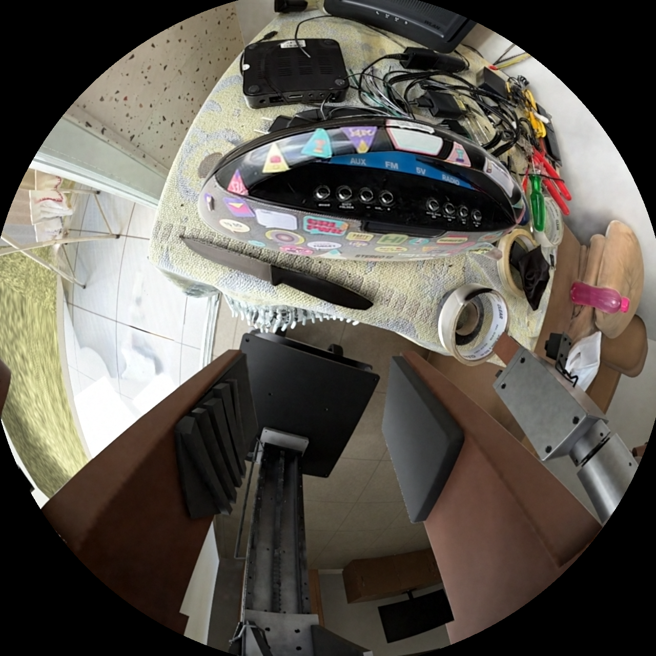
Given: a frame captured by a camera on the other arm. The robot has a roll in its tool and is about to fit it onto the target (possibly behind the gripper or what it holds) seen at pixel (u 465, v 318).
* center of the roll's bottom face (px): (469, 320)
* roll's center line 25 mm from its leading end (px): (482, 327)
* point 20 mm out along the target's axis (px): (475, 321)
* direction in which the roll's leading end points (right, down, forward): [-0.08, -0.33, 0.94]
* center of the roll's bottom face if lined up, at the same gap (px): (469, 319)
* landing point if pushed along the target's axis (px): (465, 319)
